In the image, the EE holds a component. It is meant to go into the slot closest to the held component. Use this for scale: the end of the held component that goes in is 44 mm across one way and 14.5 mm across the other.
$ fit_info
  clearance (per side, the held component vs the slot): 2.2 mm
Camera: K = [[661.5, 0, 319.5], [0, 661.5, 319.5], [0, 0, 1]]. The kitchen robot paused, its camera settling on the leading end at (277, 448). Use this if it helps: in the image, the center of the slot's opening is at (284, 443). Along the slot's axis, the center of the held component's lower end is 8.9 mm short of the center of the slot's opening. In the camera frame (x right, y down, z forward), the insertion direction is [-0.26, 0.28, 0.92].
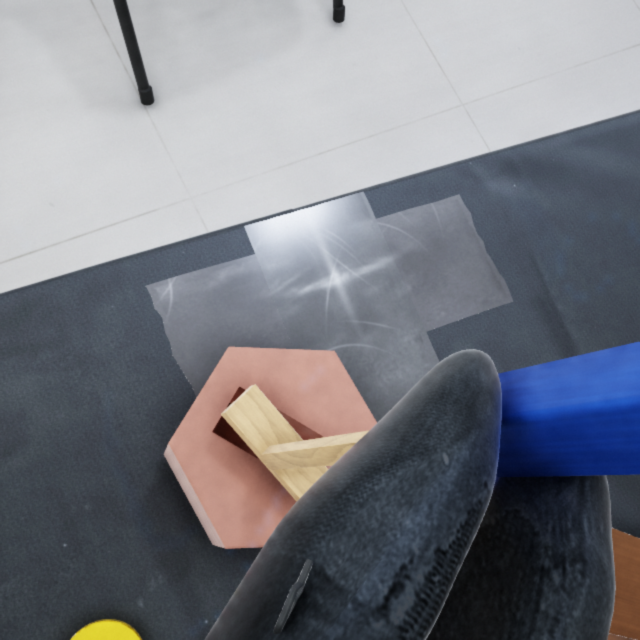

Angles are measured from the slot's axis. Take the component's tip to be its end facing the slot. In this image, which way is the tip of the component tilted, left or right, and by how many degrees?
Left, 11 degrees
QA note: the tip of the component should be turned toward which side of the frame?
Right
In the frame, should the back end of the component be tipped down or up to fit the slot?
up
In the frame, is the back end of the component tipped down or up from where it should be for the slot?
down
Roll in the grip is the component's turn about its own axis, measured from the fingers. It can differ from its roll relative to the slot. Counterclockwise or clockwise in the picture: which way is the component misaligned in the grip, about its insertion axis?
clockwise
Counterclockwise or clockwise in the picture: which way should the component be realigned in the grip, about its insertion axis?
counterclockwise
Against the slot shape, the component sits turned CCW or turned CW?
CW
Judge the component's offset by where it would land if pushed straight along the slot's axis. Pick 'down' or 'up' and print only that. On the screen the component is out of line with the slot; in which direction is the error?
down
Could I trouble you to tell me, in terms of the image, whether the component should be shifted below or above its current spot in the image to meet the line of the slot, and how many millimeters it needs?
Above, 2.7 mm
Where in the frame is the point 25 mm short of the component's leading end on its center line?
(307, 443)
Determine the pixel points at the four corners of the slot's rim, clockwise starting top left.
(239, 386), (352, 454), (329, 501), (212, 431)
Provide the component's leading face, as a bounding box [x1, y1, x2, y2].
[220, 385, 331, 510]
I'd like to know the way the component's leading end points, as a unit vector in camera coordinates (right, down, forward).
[-0.43, 0.22, 0.88]
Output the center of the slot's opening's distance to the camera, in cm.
24.1 cm
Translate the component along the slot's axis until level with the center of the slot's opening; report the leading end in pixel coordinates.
(272, 450)
